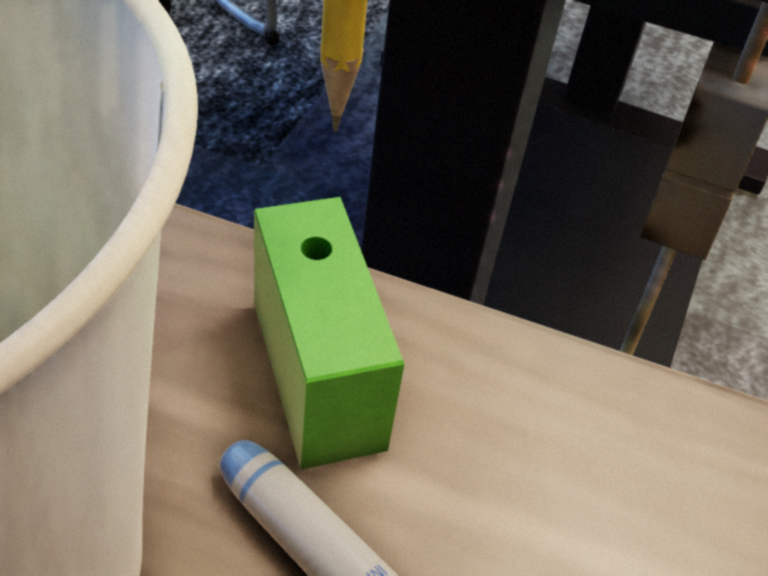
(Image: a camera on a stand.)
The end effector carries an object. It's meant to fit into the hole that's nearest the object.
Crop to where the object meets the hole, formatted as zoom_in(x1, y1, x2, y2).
zoom_in(170, 0, 500, 330)
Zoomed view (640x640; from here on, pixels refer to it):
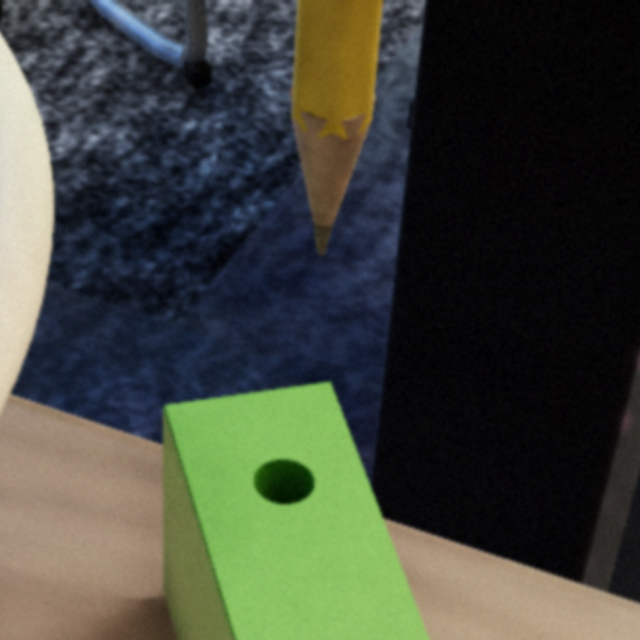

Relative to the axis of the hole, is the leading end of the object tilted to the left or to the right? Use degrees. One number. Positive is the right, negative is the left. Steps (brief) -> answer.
Leading end at [320, 253]
20 mm back along its center line: [334, 70]
If it were straight, that would be at [334, 73]
The difference has a component of 0.3 px to the left
At about 11.68 px/mm, that's 0.3 / 11.68 = 0.0 mm
Its top leans asin(0.0 / 20) = 0° that way
So: 0

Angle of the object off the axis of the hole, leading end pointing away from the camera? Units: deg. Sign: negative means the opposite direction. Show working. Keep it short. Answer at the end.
Leading end at [320, 253]
20 mm back along its center line: [334, 70]
If it were straight, that would be at [334, 73]
The difference has a component of 2.4 px further from the camera
At about 6.89 px/mm, that's 2.4 / 6.89 = 0.3 mm
Its top leans asin(0.3 / 20) = 1° that way, so its leading end points nearer to the camera
So: -1

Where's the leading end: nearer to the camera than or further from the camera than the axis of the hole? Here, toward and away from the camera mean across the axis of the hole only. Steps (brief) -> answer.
Leading end at [320, 253], hole at [284, 481]
Gap along the axis ≈ 26.3 mm
Pushed straight in, it lands at [305, 447]
Its miss has a component of 35.3 px further from the camera
Scale that way ≈ 7.04 px/mm
Offset = 35.3 / 7.04 = 5.0 mm
So: Further

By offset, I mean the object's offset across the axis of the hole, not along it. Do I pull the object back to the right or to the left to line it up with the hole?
left

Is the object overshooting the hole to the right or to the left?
right
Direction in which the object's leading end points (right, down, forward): [-0.10, 0.66, 0.74]
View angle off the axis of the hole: 43 degrees
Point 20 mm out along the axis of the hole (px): [293, 337]
